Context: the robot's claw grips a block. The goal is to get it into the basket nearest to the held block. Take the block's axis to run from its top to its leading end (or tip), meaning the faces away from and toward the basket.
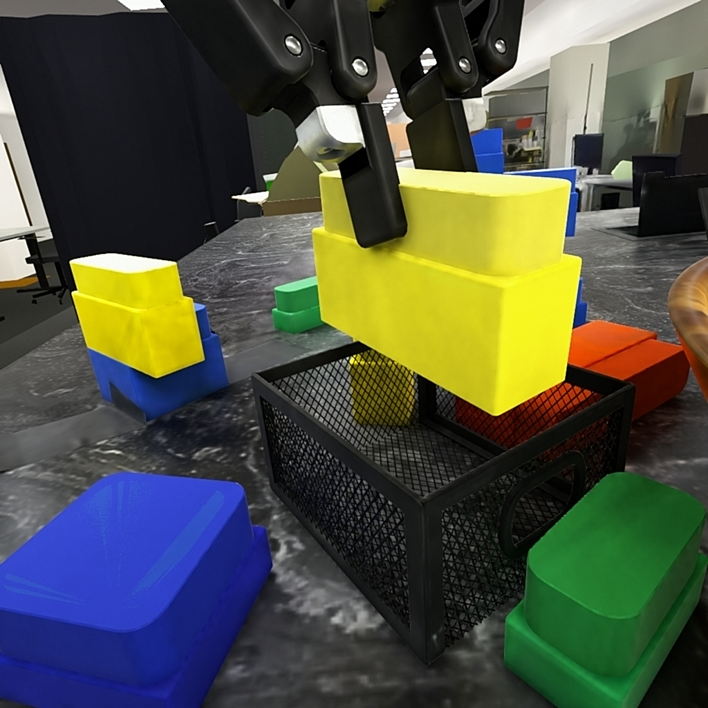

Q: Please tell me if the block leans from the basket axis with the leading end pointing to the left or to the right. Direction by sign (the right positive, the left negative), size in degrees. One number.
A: -1.2
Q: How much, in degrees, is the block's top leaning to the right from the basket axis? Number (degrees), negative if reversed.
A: 1.2
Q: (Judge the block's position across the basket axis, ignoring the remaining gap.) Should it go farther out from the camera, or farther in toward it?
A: Farther out from the camera, 5.9 mm.
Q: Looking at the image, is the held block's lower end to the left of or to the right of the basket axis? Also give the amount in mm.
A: 0.2 mm right
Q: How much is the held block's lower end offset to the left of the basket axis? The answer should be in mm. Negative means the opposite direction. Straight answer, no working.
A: -0.2
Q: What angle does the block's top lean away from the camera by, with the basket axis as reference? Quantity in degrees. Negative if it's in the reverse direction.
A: -4.6
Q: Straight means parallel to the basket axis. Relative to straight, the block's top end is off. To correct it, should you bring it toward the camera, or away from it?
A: away
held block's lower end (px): [423, 344]
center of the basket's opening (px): [424, 379]
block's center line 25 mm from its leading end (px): [422, 278]
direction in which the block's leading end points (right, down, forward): [0.07, 0.89, 0.45]
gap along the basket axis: 16.6 mm
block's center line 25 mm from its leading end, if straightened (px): [421, 277]
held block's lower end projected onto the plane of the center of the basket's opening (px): [424, 386]
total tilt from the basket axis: 4.7 degrees
